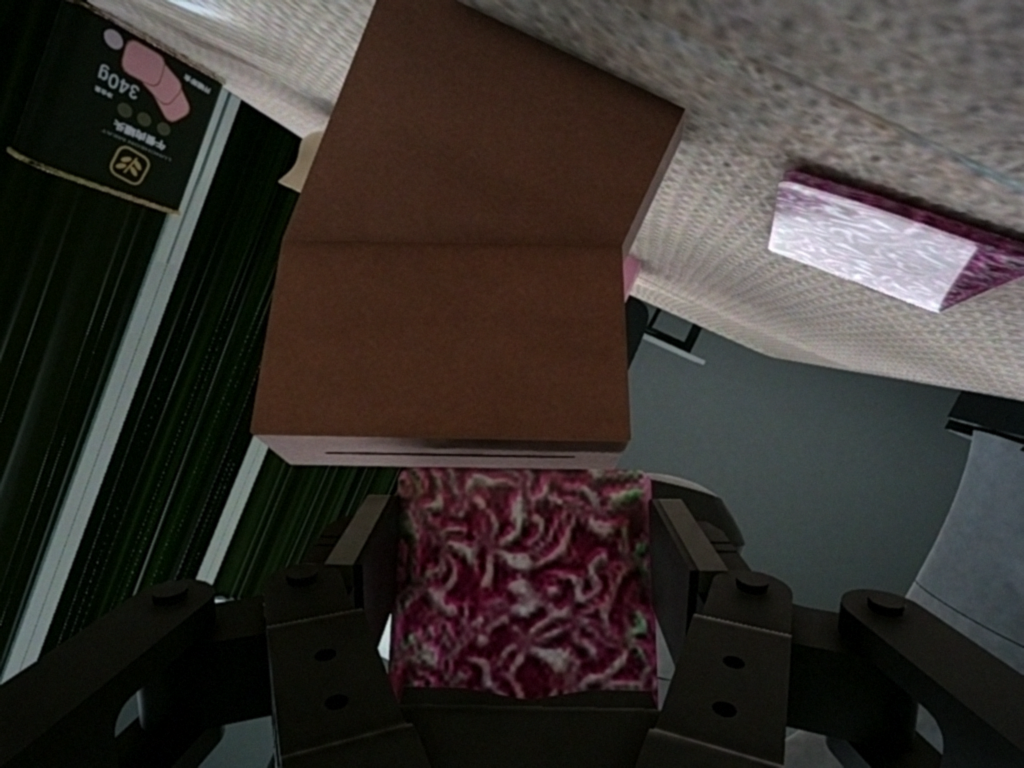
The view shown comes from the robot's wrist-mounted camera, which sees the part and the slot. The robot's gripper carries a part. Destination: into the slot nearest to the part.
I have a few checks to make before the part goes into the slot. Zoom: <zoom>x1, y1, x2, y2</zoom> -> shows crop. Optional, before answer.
<zoom>210, 158, 820, 768</zoom>
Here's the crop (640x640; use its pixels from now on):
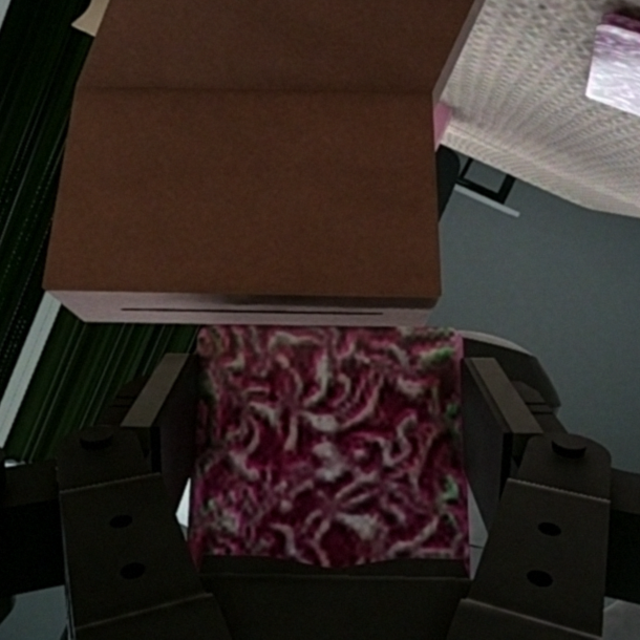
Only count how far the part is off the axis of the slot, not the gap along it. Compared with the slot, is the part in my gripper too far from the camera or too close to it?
It's too close to the camera.
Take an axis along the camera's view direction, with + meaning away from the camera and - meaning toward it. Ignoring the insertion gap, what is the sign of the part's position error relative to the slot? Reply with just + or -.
-
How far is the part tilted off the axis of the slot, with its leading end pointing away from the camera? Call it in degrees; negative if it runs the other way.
-7
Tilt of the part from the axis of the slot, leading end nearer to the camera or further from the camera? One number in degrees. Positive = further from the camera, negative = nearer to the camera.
-7
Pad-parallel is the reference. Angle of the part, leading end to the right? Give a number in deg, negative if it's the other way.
0
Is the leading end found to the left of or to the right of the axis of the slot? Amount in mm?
Right, 17 mm
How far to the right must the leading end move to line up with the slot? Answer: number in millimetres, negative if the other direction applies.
-17
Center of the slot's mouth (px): [251, 311]
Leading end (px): [329, 325]
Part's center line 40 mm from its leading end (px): [327, 523]
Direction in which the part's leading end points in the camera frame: [0.02, -0.97, 0.24]
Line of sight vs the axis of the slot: 75°
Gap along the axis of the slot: 3 mm
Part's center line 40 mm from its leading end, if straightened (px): [327, 525]
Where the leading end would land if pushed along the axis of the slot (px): [330, 310]
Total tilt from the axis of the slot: 7°
